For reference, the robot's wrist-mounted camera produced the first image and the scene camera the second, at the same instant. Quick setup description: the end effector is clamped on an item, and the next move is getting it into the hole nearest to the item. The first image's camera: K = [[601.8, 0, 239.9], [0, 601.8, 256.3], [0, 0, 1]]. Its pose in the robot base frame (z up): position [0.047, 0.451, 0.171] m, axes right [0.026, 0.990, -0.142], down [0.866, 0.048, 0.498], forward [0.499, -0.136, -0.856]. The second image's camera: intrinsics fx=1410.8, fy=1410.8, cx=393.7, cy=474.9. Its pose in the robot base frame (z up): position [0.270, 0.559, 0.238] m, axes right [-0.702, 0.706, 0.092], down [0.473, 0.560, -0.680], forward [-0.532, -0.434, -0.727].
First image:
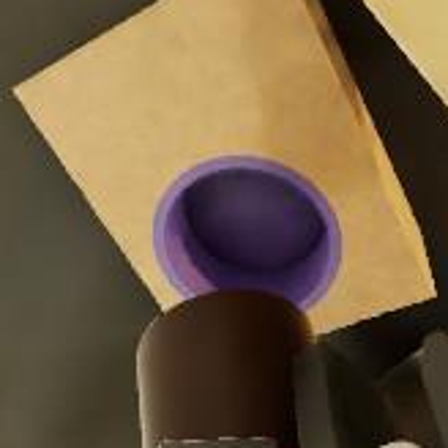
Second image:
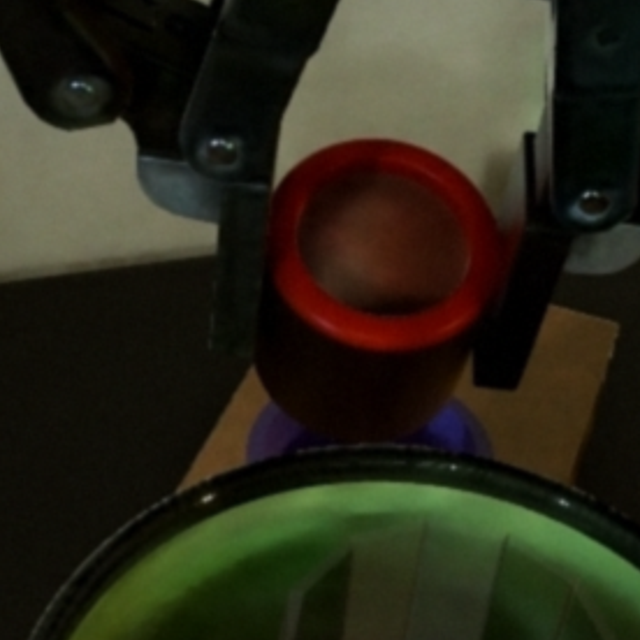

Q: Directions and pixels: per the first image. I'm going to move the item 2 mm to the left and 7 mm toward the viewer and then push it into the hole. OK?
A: Not yet. Swing the item's back end 19° to the left and 7° toward the viewer, pivoting on its leading end. Then make that move, and slide it straight in.
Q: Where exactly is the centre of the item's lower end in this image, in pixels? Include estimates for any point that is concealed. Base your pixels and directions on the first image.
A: (227, 351)
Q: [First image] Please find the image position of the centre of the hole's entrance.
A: (245, 247)
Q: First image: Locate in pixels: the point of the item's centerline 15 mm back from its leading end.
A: (238, 410)
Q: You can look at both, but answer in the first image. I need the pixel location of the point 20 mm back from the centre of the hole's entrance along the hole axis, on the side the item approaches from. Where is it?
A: (233, 289)
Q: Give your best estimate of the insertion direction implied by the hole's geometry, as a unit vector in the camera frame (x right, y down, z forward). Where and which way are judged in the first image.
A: [0.14, -0.50, 0.86]
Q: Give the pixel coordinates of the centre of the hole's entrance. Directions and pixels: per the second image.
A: (370, 453)
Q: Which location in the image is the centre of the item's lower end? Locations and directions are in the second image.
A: (358, 344)
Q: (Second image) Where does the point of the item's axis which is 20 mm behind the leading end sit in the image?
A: (373, 288)
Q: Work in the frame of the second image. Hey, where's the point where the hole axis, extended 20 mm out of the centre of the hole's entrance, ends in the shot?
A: (379, 380)
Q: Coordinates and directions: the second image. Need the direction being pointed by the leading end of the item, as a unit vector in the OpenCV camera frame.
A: [-0.15, 0.38, 0.91]
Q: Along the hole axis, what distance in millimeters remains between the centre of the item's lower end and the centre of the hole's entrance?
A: 33 mm
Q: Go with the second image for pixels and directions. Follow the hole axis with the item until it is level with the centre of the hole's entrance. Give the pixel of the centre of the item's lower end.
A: (345, 472)
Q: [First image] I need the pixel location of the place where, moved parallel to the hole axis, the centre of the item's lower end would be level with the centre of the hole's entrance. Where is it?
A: (247, 271)
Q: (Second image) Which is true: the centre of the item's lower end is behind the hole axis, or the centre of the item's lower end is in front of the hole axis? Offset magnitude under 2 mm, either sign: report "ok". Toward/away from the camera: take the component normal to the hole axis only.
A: in front
